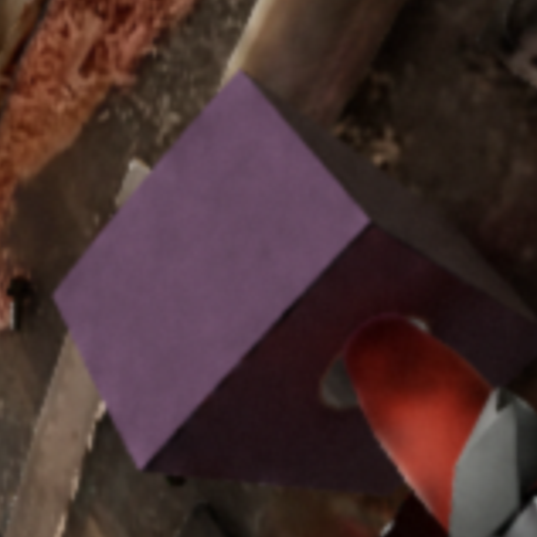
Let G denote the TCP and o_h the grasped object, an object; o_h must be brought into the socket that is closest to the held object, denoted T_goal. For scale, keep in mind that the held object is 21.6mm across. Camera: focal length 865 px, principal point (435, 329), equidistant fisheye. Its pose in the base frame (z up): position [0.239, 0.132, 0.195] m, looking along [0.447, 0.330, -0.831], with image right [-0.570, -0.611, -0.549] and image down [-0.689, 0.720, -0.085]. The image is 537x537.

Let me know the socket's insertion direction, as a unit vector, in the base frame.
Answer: [1.00, 0.00, 0.00]
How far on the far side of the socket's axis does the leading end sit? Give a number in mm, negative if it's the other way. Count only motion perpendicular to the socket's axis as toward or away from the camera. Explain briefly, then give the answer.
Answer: Leading end at (373, 340), socket at (376, 363)
Gap along the axis ≈ 0.5 mm
Pushed straight in, it lands at (372, 339)
Its miss has a component of 22.1 px nearer to the camera
Scale that way ≈ 2.46 px/mm
Offset = 22.1 / 2.46 = 9.0 mm
So: -9.0
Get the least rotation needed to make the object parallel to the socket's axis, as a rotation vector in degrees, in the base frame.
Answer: [0, -2, -2]
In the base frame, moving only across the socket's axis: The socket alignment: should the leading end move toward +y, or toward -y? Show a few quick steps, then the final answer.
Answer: Move to the right ≈ -2.3 mm, along [0.00, -0.90, -0.44]
Move further from the camera ≈ 9.0 mm, along [0.00, 0.44, -0.90]
y: -2.3 × -0.9 + 9.0 × 0.44 = 6.0 mm
So: +y
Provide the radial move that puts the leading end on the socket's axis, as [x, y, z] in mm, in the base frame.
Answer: [0.0, 6.0, -7.1]
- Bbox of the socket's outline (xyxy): [322, 318, 428, 407]
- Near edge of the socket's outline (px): (357, 339)
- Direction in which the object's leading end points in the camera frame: [-0.57, -0.65, 0.50]
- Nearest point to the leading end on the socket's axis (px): (377, 365)
